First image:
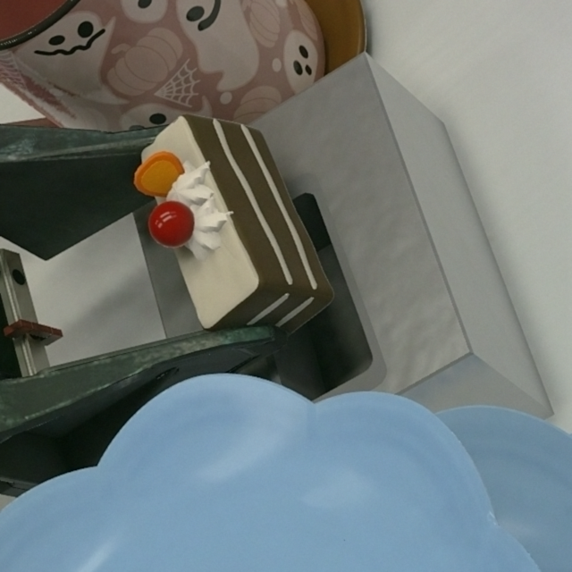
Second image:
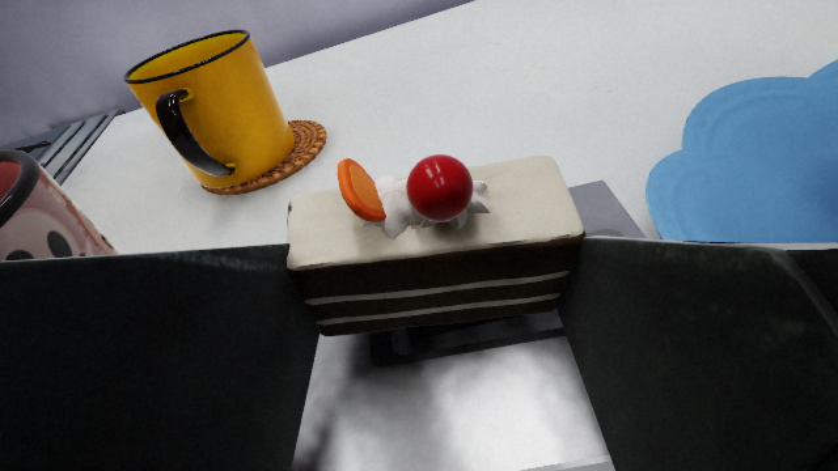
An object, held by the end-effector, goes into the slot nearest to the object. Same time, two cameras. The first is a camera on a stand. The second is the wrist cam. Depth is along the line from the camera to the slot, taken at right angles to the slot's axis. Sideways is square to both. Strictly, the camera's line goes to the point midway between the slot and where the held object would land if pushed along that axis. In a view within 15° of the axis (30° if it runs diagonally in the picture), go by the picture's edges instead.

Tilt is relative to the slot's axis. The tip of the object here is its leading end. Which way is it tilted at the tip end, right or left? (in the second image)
left
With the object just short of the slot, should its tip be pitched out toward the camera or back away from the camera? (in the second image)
Out toward the camera
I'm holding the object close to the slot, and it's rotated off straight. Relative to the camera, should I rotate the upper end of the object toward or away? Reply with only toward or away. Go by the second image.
away
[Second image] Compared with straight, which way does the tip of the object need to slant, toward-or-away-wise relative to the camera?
Toward the camera
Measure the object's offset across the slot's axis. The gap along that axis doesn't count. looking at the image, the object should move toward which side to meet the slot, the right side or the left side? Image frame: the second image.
the right side
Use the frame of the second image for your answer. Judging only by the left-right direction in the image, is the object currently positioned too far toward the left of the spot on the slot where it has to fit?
Yes
